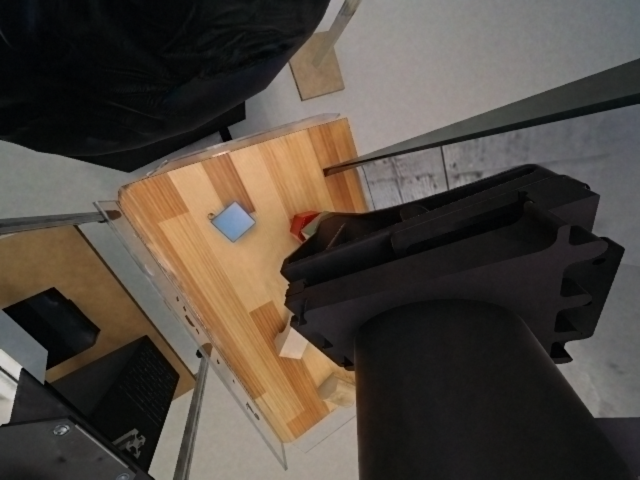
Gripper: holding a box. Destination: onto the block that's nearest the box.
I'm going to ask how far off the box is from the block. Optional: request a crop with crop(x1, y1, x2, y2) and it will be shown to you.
crop(270, 170, 370, 270)
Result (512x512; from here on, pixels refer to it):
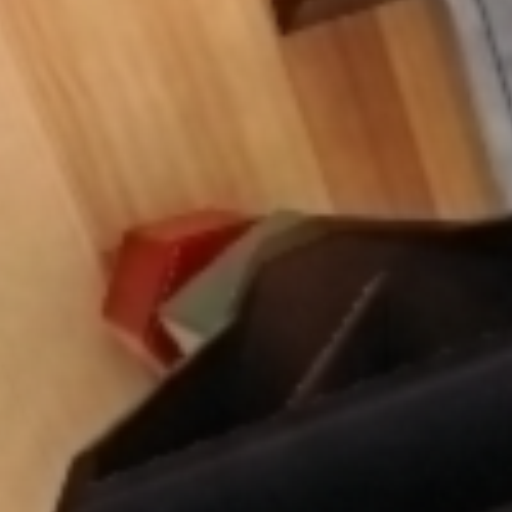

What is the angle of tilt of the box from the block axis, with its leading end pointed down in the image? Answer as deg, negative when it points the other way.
-1

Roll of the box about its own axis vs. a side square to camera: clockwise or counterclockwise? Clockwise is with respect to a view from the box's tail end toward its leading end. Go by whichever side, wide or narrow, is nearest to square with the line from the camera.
Clockwise

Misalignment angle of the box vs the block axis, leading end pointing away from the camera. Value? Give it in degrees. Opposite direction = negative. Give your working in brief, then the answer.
Leading end at (257, 320)
10 mm back along its center line: (288, 333)
If it were straight, that would be at (280, 329)
The difference has a component of 9.7 px away from the camera
At about 5.5 px/mm, that's 9.7 / 5.5 = 1.8 mm
Its tail end leans asin(1.8 / 10) = 10° that way, so its leading end points toward the camera
=> -10

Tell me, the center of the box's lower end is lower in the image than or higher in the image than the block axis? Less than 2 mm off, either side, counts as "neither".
neither

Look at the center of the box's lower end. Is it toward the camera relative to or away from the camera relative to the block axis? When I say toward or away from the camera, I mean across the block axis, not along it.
Toward

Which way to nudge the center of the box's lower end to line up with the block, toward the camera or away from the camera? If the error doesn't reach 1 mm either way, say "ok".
Away
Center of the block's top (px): (242, 315)
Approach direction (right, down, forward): [-0.37, -0.17, 0.91]
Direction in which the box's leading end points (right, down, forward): [-0.51, -0.24, 0.83]

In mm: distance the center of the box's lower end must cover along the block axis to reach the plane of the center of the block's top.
Hard to tell from this far: about 24 to 47 mm. A closer look would help.
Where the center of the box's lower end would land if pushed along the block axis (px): (196, 297)
